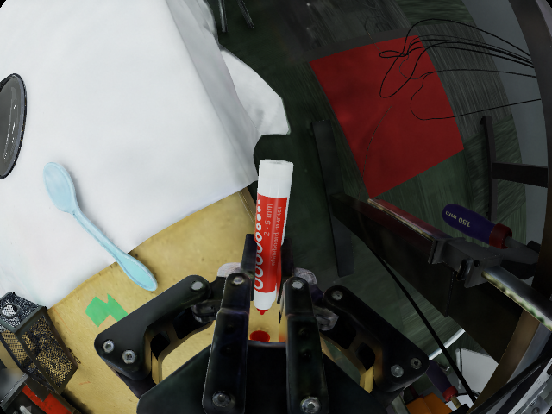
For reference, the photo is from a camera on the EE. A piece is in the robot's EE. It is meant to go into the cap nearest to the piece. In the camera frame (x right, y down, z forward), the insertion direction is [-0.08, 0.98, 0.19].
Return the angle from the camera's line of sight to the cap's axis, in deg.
47

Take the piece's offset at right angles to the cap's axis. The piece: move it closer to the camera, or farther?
Farther

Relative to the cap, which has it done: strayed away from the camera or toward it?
toward

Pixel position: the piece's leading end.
[261, 313]

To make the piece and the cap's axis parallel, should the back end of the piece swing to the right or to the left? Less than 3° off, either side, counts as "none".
none

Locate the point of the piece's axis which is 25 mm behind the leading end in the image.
[264, 287]

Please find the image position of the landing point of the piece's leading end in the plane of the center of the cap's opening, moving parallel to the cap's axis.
[260, 340]

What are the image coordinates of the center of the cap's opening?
[259, 336]

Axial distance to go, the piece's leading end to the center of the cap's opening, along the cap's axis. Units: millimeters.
27.7 mm

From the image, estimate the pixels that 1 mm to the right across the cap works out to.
1.3

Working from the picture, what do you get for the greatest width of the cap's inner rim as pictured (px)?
17

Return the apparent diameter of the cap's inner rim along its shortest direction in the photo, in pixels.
11

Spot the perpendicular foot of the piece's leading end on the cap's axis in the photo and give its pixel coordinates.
[261, 310]

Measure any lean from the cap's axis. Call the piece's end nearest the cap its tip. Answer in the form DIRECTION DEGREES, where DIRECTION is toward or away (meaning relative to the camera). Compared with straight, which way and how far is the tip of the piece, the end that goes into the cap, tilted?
away 7

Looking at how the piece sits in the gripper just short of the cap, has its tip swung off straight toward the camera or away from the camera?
Its tip has swung 7° away from the camera.

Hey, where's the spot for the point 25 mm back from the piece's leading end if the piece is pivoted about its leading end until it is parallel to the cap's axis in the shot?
[264, 284]

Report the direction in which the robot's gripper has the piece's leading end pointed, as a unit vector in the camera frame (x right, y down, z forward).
[-0.10, 0.94, 0.32]
